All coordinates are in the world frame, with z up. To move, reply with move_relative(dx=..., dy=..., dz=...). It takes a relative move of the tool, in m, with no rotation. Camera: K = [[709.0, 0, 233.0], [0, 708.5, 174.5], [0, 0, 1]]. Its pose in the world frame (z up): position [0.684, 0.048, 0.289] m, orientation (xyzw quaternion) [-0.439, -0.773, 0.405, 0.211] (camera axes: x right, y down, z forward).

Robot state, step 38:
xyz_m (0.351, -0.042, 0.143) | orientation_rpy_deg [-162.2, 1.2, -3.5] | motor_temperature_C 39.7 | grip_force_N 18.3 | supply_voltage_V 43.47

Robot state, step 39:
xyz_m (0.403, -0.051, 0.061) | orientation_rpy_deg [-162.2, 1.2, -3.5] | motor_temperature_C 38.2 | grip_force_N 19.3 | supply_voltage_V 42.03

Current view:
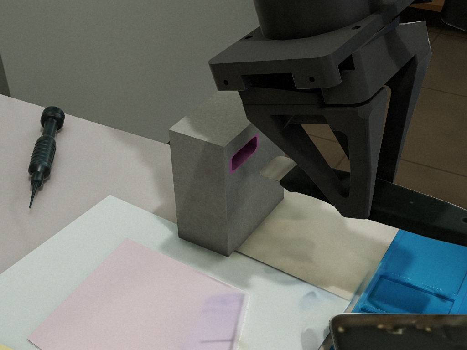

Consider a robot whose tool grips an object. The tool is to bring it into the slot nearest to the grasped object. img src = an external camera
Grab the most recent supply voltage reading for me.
42.03 V

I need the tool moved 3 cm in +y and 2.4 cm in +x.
move_relative(dx=0.024, dy=0.030, dz=0.000)

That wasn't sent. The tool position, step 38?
(0.351, -0.042, 0.143)
